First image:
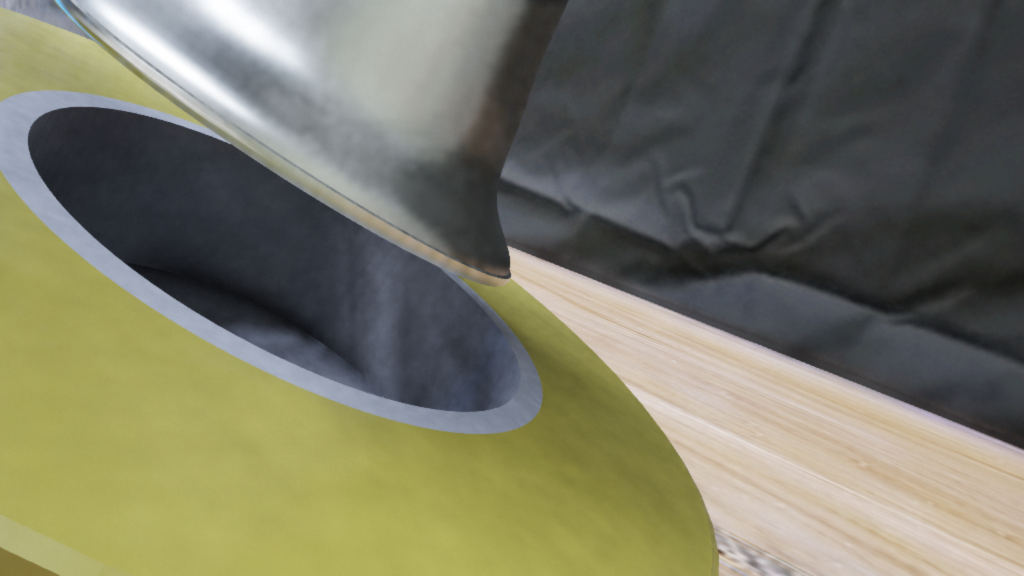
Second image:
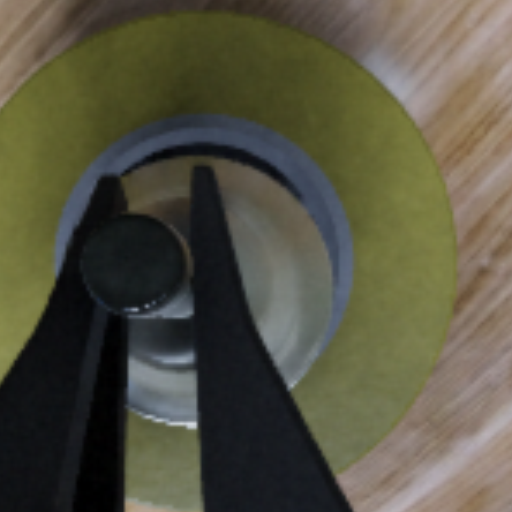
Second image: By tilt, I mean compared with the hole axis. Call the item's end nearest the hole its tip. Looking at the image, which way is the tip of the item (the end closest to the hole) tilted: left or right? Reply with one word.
right

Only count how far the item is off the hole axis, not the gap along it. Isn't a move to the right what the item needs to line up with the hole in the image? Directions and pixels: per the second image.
Yes

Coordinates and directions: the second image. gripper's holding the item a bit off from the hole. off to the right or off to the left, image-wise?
to the left

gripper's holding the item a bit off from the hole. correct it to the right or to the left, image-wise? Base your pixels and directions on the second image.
to the right

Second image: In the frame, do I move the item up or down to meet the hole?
up

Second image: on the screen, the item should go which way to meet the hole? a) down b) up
b

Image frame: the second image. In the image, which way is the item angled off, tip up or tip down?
Tip down

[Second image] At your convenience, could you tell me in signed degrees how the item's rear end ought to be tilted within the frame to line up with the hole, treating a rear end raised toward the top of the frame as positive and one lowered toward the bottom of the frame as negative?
-3°

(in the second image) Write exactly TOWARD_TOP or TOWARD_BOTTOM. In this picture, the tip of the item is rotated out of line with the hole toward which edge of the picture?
TOWARD_BOTTOM
